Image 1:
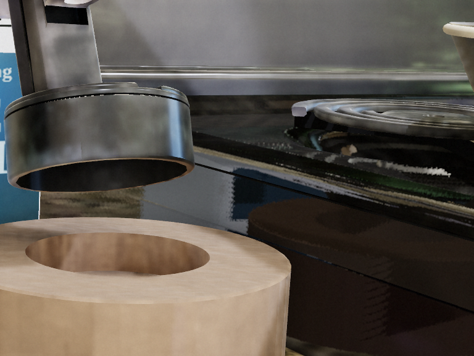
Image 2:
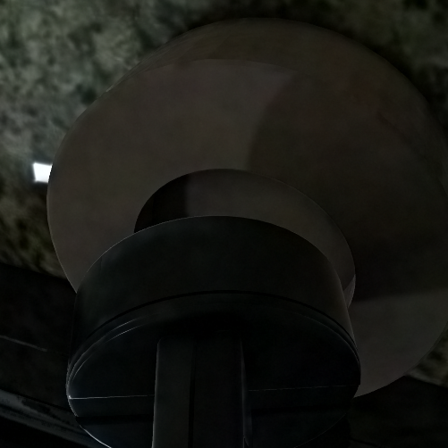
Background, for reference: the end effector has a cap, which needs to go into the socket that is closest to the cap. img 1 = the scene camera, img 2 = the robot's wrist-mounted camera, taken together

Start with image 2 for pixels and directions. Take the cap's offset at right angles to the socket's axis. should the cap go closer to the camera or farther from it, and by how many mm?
farther from the camera, 7.1 mm
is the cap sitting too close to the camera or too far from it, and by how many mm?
too close to the camera, 7.1 mm
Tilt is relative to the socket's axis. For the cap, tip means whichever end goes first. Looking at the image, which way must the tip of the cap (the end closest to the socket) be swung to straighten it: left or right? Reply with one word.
right
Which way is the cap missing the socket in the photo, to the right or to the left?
It's missing it to the left.
